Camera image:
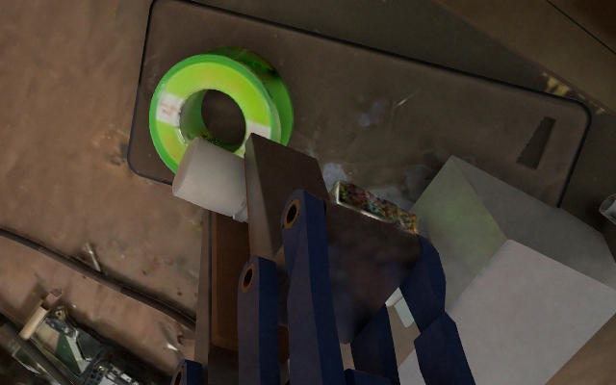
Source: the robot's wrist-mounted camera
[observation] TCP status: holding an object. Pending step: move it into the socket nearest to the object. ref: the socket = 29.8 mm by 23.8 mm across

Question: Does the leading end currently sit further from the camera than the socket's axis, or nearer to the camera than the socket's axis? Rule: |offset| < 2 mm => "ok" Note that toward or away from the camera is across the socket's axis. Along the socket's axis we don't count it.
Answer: further

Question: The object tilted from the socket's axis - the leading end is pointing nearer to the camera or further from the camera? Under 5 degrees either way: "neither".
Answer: neither

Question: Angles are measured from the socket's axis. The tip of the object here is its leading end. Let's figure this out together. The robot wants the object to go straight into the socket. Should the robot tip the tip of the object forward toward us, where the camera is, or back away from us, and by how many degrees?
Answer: Back away from us, 4 degrees.

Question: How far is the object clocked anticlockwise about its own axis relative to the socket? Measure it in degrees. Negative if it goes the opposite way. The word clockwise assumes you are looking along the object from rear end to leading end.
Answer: -17

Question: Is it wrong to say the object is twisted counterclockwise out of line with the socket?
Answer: Yes

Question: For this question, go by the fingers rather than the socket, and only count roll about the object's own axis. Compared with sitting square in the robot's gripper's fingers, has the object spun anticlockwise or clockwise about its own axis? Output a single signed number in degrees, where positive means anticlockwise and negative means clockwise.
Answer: -11

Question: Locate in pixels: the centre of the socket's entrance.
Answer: [412, 273]

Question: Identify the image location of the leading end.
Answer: [405, 263]

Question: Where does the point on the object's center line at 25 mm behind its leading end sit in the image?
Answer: [337, 234]

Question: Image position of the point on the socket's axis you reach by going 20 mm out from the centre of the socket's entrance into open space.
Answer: [359, 251]

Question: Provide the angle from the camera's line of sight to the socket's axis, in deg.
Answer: 57 degrees

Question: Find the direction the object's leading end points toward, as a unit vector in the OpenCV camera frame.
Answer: [0.87, 0.38, 0.32]

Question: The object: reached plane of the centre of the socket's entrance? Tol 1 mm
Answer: yes

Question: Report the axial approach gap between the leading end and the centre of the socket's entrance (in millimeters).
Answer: 0.9 mm

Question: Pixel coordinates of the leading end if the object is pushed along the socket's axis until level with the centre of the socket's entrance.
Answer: [408, 264]

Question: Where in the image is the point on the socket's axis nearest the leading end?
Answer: [409, 272]

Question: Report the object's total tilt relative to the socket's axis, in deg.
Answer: 4 degrees
